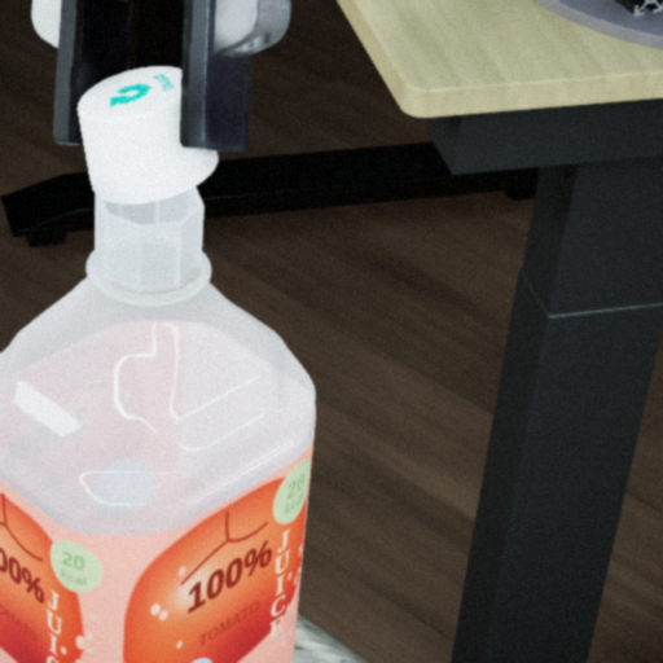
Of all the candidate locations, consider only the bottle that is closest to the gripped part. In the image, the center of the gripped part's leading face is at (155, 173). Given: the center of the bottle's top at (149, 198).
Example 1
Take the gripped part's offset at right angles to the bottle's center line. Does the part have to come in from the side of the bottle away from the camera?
Yes
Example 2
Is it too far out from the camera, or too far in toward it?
Too far out from the camera, 2 mm.
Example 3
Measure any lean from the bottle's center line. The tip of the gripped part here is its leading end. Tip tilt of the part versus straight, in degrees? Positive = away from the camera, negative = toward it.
-6°
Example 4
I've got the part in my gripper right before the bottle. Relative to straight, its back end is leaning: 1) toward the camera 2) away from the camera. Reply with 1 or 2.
2
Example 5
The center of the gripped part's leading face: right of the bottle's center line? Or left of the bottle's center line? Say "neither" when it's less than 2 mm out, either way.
neither
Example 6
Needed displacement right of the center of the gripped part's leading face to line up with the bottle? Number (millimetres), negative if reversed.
-1
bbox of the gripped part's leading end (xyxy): [93, 143, 218, 205]
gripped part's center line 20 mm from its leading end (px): (136, 103)
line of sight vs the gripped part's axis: 65°
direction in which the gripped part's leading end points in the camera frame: [0.20, 0.84, 0.50]
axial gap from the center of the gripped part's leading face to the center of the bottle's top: 6 mm
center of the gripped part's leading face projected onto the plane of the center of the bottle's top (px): (155, 194)
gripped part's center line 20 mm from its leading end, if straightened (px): (158, 105)
